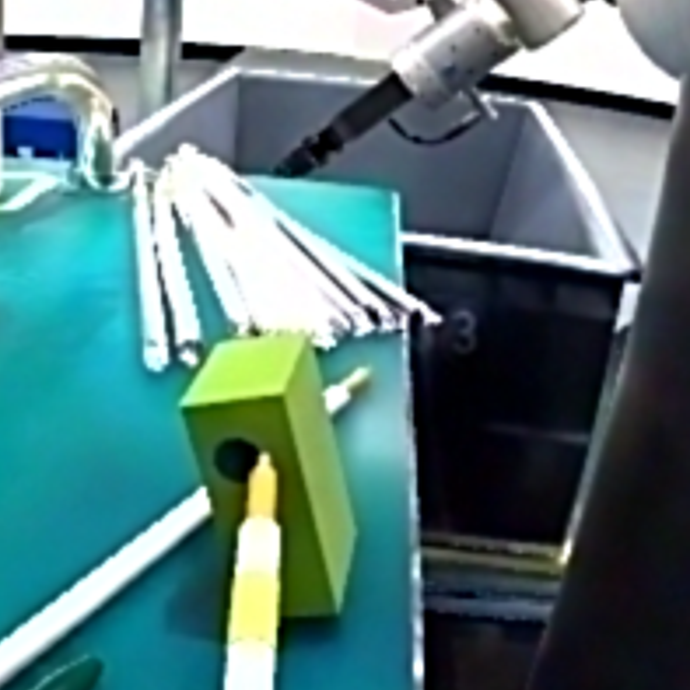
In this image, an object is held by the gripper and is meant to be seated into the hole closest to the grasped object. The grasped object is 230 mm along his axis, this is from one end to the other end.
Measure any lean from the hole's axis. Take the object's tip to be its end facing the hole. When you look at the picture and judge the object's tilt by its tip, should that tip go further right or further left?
The tip should go further right.
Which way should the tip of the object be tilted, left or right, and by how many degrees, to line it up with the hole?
Right, 9.9 degrees
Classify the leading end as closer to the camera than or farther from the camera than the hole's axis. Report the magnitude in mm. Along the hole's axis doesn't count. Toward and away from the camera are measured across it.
closer, 5 mm
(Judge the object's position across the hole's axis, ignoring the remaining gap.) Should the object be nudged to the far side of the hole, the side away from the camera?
Yes
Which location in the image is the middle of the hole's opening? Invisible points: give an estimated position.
[238, 461]
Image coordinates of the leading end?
[264, 458]
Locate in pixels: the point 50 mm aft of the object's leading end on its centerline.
[253, 624]
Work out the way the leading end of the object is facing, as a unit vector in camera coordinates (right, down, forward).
[0.05, -0.49, 0.87]
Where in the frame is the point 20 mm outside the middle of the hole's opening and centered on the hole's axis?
[215, 512]
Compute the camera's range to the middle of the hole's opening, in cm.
20.1 cm
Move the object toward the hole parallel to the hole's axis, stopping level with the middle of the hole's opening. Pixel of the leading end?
[267, 451]
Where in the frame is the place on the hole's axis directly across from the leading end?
[235, 467]
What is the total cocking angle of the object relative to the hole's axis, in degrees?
9.9°
